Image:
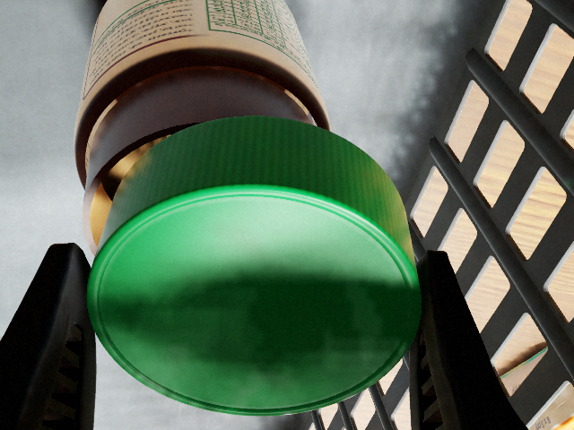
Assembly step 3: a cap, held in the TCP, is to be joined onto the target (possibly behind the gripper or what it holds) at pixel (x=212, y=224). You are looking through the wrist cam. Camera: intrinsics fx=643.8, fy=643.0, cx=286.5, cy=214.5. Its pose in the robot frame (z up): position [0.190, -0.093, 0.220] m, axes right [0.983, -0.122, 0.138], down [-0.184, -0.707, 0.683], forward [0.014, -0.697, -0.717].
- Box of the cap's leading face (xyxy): [109, 115, 407, 342]
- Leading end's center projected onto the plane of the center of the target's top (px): [255, 221]
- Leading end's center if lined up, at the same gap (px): [214, 248]
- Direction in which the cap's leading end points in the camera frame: [0.01, -0.62, 0.78]

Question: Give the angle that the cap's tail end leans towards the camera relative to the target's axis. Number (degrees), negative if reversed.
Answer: 5
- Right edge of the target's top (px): [336, 210]

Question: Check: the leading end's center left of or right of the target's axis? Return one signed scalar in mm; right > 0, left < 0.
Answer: 10.2
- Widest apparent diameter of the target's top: 255 px
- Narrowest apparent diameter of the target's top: 182 px

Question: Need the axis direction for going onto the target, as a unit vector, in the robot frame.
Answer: [0.00, 0.00, -1.00]

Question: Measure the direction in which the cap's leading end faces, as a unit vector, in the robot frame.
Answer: [0.13, -0.10, -0.99]

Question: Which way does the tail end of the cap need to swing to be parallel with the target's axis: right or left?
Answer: Right
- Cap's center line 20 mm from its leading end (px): [255, 309]
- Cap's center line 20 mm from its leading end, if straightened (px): [269, 314]
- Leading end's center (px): [259, 245]

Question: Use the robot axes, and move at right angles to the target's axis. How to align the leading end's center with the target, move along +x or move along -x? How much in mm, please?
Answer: -x, 10.2 mm
